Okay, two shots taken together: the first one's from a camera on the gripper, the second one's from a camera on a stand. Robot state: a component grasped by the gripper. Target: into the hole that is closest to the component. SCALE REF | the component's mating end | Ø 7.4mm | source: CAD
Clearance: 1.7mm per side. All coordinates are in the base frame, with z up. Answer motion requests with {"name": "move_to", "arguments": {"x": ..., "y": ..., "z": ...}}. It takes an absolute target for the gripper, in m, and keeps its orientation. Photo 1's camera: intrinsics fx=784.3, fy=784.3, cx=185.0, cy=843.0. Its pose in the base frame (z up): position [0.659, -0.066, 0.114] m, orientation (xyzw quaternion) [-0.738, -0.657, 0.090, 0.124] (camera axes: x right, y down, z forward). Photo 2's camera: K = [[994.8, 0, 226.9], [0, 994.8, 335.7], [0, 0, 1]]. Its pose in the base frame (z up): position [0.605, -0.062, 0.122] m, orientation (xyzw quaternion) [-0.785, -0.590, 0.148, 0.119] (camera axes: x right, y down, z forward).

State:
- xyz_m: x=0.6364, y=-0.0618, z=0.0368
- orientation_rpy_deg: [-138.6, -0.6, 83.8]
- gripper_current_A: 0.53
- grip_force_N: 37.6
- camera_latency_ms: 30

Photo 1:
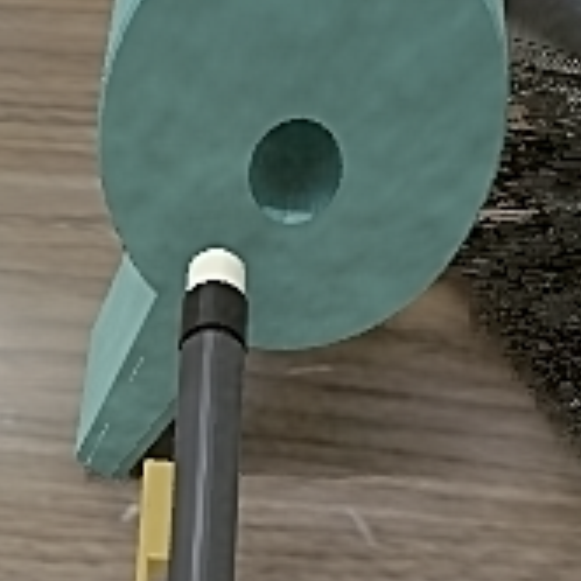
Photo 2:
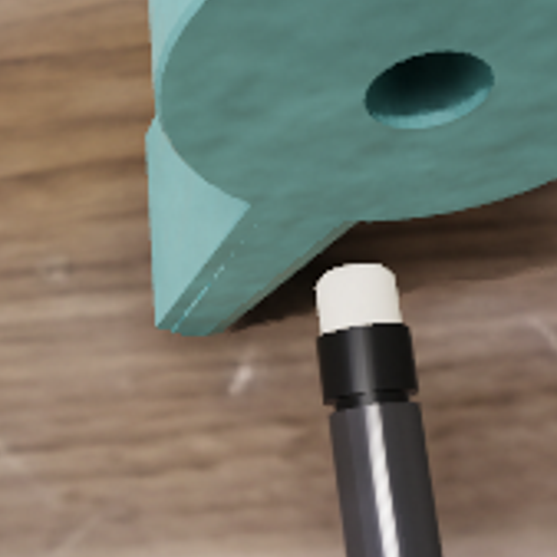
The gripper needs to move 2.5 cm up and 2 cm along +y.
{"name": "move_to", "arguments": {"x": 0.6364, "y": -0.0418, "z": 0.0618}}

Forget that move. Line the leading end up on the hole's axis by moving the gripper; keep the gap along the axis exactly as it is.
{"name": "move_to", "arguments": {"x": 0.6379, "y": -0.0538, "z": 0.0369}}
